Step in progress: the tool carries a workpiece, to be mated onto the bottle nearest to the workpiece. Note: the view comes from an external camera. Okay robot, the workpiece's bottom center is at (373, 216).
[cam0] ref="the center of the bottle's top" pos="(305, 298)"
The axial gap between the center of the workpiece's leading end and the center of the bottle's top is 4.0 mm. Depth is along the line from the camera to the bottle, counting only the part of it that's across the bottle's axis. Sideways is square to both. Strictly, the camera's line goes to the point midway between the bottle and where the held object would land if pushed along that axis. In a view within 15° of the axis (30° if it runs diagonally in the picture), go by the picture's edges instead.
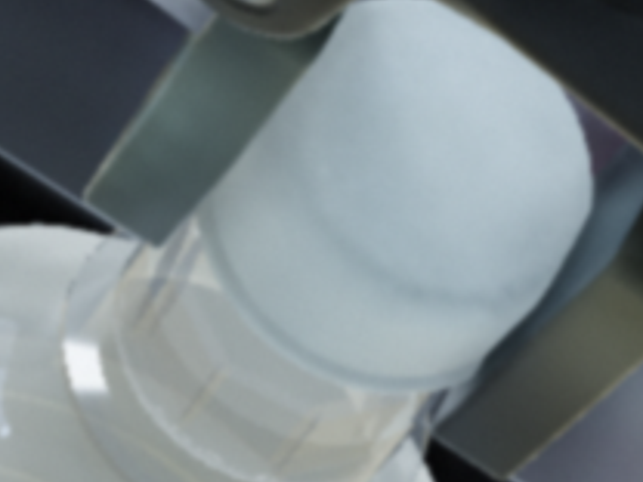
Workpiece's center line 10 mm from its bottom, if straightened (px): (427, 145)
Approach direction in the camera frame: [-0.41, 0.48, 0.78]
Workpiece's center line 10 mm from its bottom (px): (421, 166)

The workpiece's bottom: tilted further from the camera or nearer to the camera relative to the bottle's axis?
Further
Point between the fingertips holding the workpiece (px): (348, 242)
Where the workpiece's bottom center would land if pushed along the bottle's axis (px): (352, 244)

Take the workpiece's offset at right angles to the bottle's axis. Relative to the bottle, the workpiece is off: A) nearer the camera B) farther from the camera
B
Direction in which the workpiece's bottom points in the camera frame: [-0.37, 0.31, 0.88]
